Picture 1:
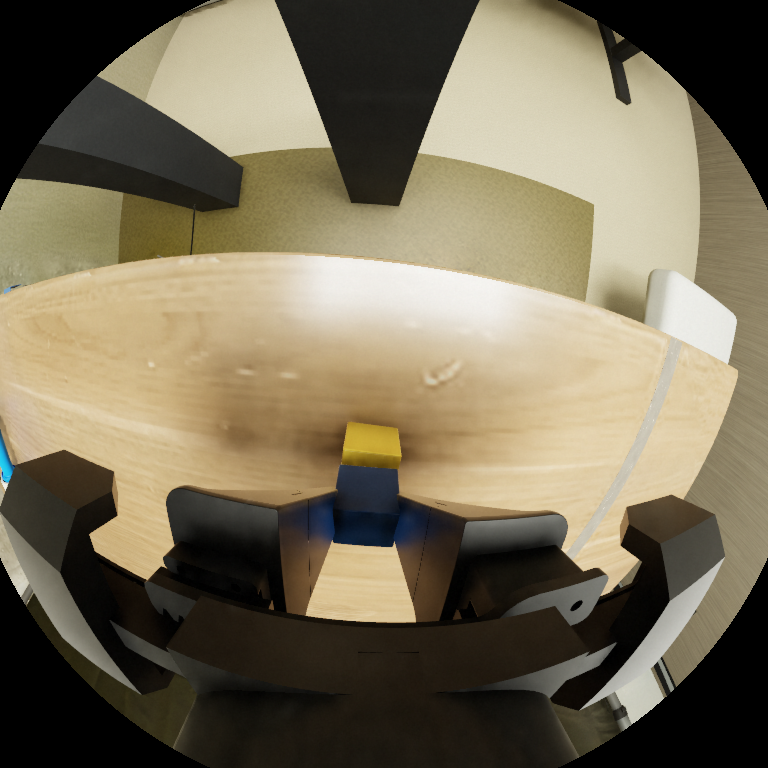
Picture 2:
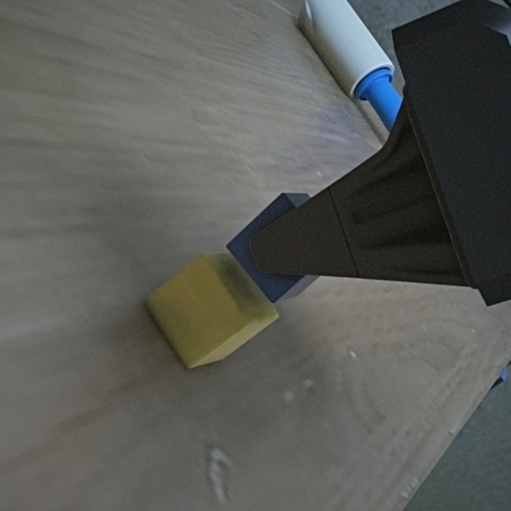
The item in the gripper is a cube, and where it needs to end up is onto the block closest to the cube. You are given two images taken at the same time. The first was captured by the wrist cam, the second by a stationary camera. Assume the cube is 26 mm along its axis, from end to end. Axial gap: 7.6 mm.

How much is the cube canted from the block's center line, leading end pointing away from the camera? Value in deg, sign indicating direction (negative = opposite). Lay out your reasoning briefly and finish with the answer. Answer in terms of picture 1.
If it were straight, the cube would be seen about 41° from end-on
It's seen about 45° from end-on
Its tail end leans 45 - 41 = 4° away from the camera, so its leading end points toward the camera
Final answer: -4
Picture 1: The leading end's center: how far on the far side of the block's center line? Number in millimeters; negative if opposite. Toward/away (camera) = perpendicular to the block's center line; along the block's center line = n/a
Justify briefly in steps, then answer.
Picture 1: leading end at (366, 485), block at (368, 475)
Picture 2: leading end at (261, 272), block at (243, 285)
Let g be the gap along the axis, d the offset away from picture 1's camera, and s the offset to the right in picture 1
s ≈ -0.8 mm
In picture 1 it looks 4.5 mm out along the axis: 0.63 g + 0.78 d = 4.5
In picture 2 it looks 7.3 mm out along the axis: 0.94 g + 0.04 d - 0.35 s = 7.3
Solving: g = 7.5 mm, d = -0.3 mm
Final answer: -0.3
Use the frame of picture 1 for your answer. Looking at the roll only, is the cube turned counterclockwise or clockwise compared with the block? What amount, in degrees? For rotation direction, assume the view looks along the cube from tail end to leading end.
counterclockwise, 3°
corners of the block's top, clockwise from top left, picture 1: (342, 448), (402, 456), (391, 498), (338, 492)
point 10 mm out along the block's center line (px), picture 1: (368, 489)
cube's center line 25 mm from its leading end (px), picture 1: (364, 528)
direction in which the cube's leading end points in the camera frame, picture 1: [-0.01, -0.43, 0.90]
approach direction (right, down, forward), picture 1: [-0.03, -0.36, 0.93]
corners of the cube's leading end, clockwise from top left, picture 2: (224, 246), (252, 242), (297, 297), (271, 305)
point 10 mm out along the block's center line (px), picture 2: (265, 267)
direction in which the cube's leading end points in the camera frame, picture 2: [-0.70, 0.65, 0.30]
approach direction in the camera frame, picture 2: [-0.74, 0.58, 0.32]
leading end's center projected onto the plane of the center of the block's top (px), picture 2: (244, 285)
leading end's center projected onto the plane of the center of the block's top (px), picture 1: (367, 475)
